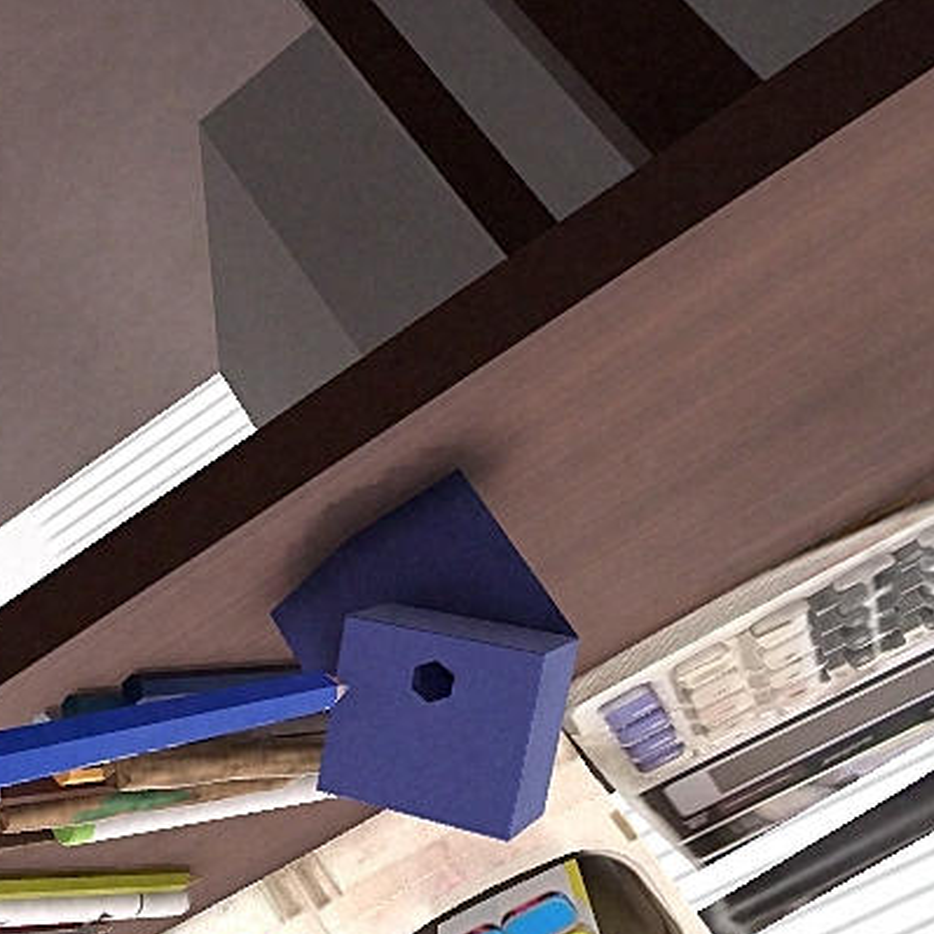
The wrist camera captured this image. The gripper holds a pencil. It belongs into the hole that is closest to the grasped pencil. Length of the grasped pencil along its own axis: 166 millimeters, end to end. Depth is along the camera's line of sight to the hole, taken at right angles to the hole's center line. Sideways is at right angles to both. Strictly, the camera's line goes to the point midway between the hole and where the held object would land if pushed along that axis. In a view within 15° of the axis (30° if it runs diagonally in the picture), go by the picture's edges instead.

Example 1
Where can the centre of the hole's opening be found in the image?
(432, 681)

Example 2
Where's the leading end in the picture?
(345, 685)

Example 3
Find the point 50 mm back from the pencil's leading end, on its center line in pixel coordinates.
(217, 712)

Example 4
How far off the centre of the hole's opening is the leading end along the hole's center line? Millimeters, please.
31.4 mm

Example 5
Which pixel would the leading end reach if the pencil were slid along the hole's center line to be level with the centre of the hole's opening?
(403, 664)

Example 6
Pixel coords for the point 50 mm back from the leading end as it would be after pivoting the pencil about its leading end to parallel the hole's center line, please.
(227, 729)

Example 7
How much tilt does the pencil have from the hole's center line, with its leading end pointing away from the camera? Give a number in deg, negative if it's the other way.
-1

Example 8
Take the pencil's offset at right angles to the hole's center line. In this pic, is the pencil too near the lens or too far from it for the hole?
Too far

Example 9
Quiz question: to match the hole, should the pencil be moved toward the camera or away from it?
Toward it
